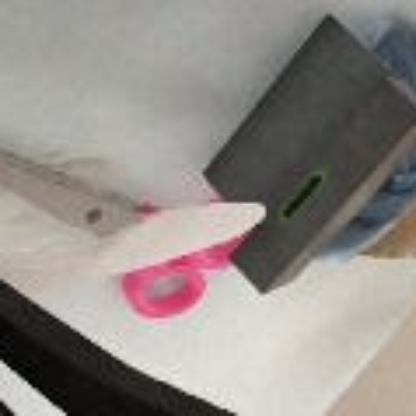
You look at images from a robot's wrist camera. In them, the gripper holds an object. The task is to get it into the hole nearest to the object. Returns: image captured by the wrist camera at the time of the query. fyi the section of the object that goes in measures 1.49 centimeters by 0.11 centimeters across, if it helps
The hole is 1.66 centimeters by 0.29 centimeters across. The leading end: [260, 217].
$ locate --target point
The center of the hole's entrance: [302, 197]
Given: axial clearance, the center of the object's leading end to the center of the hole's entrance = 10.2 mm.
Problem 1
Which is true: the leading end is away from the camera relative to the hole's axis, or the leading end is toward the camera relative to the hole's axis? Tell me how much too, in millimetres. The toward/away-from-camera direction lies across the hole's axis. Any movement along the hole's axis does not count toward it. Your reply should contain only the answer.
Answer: 10.0 mm away
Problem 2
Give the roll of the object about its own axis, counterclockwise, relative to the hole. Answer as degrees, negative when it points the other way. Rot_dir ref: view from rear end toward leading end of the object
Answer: 1.4
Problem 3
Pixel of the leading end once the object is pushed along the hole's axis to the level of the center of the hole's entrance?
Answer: [274, 214]
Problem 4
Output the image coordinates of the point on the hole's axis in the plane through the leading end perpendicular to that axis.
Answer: [289, 199]
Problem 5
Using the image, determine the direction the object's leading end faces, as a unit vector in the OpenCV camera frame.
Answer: [0.52, -0.09, 0.85]
